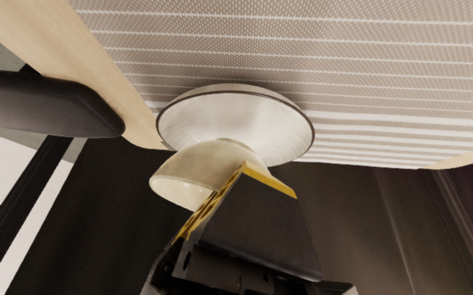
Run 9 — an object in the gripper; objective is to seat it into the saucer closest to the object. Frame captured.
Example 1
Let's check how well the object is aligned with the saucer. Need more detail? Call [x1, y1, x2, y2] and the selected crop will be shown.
[110, 0, 400, 290]
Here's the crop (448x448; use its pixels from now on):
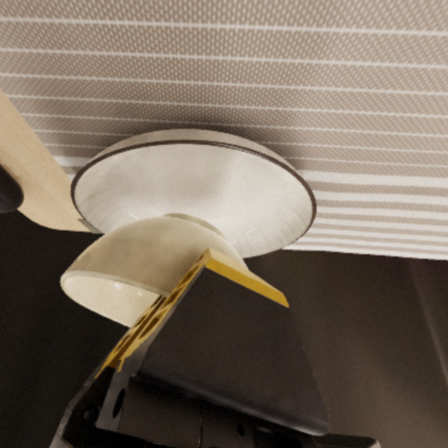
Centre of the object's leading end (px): (191, 236)
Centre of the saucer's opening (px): (191, 222)
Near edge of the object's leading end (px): (194, 214)
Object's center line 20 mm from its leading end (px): (182, 259)
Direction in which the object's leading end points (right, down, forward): [0.30, -0.79, 0.53]
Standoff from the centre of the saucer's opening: 16 mm
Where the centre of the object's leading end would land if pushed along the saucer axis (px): (193, 217)
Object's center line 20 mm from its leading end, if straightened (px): (188, 261)

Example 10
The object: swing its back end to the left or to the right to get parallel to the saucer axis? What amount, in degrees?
13 degrees right

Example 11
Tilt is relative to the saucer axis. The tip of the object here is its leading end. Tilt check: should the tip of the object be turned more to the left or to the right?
left

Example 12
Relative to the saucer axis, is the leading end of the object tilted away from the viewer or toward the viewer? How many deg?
7 degrees away

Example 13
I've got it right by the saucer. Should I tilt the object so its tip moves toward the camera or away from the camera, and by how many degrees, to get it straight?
Tip toward the camera, 7°

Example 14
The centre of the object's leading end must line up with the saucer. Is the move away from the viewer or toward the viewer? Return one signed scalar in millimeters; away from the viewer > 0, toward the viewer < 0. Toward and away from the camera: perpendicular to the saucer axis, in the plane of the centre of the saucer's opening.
9
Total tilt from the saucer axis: 15 degrees
